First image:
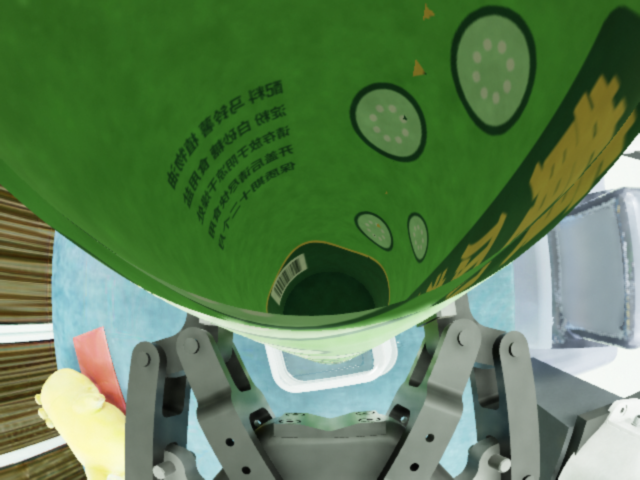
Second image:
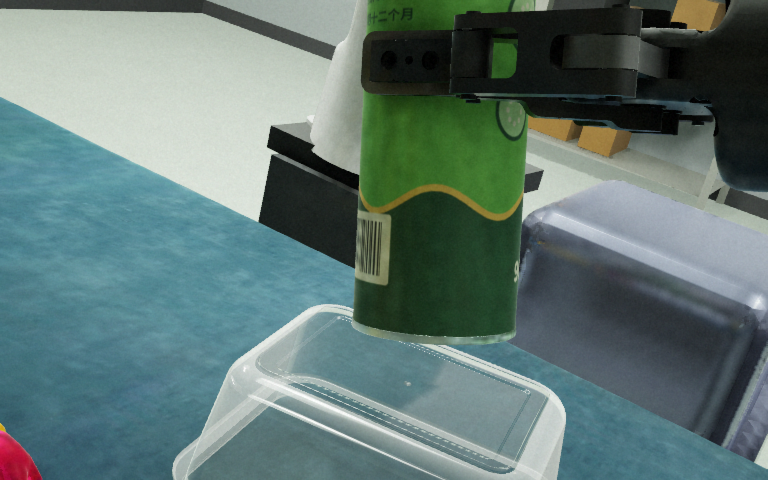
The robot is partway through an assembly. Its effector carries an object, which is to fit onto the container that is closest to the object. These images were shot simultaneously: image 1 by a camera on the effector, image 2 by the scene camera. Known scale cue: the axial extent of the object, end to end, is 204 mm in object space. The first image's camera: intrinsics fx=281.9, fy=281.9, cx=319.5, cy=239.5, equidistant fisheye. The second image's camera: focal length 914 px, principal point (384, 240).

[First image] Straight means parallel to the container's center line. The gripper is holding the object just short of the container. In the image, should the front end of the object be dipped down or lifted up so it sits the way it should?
up
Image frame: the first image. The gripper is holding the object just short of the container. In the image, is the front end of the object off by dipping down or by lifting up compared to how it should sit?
down
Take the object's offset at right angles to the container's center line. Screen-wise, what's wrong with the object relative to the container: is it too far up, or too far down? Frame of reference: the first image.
It's too far up on the screen.
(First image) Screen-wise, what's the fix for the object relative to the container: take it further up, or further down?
Take it further down on the screen.
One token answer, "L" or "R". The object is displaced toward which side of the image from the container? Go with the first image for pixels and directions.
R
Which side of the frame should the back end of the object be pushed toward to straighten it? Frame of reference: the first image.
Left
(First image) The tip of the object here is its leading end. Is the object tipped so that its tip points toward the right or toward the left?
Its tip points toward the left.
